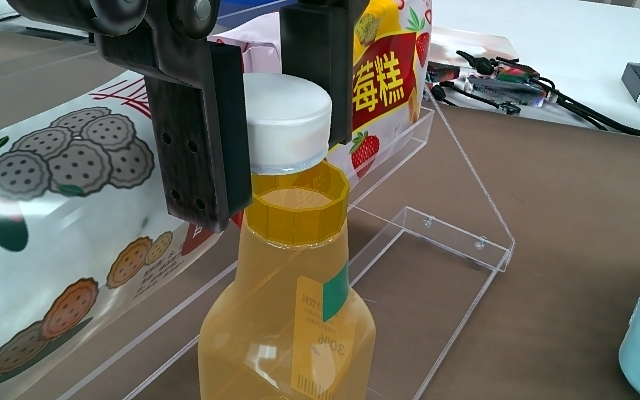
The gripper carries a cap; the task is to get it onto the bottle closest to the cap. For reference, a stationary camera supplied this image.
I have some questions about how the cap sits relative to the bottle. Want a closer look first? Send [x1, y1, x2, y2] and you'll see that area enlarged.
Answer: [140, 60, 400, 320]
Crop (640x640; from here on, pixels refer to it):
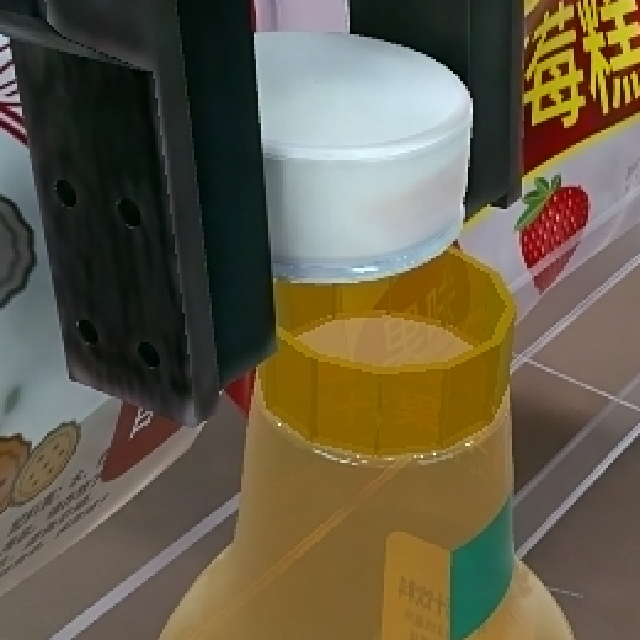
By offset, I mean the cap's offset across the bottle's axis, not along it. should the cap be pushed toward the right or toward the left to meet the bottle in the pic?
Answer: toward the right
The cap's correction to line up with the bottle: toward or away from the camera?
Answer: Toward
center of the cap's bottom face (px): (314, 206)
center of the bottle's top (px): (387, 298)
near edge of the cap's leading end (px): (307, 285)
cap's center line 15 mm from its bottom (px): (318, 99)
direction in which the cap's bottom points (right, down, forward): [-0.09, 0.83, 0.56]
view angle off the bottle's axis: 58 degrees
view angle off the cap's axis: 62 degrees
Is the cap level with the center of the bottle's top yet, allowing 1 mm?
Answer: no
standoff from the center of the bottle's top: 7.5 mm
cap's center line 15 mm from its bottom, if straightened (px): (315, 99)
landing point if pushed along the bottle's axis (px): (313, 256)
